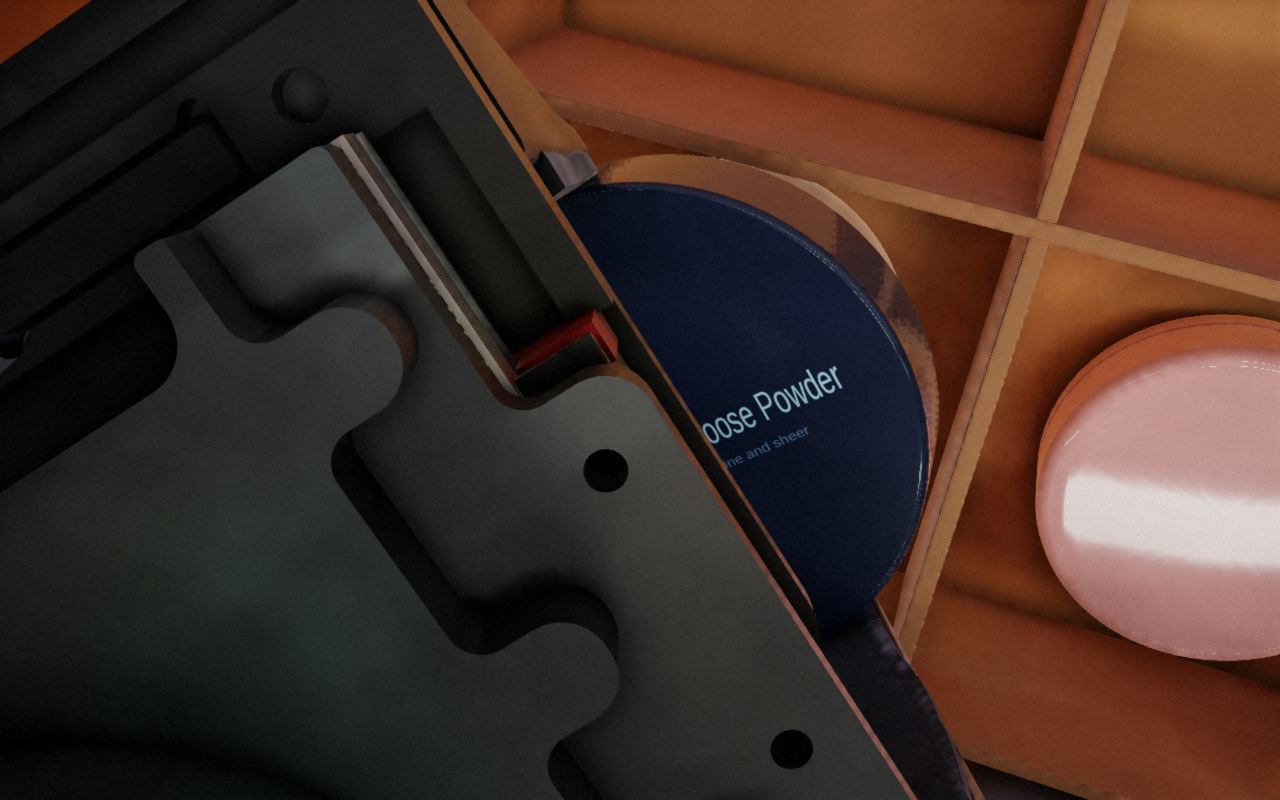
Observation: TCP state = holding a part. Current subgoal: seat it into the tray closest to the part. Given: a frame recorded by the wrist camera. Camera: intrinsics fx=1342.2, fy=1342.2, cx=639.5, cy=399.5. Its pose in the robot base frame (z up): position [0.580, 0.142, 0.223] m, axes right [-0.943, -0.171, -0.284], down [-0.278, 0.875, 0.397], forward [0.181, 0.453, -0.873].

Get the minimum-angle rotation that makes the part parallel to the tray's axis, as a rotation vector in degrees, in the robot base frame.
[0, 0, 0]
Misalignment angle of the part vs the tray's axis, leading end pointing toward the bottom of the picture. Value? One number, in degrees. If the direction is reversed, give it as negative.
0
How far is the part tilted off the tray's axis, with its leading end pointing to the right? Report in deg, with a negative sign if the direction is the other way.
0
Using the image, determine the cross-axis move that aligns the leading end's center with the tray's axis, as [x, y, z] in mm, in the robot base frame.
[4.4, 15.2, 0.0]
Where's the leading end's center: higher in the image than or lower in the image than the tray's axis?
Higher
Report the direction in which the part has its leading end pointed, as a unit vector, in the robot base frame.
[0.01, 0.00, -1.00]
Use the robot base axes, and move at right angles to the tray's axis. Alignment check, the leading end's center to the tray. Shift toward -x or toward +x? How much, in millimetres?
+x, 4 mm
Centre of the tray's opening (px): (676, 420)
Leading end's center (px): (684, 400)
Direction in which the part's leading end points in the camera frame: [0.28, -0.40, 0.87]
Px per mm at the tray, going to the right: 6.5
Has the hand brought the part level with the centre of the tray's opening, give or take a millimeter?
No
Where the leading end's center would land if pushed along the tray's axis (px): (725, 336)
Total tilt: 0°
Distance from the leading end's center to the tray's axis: 16 mm
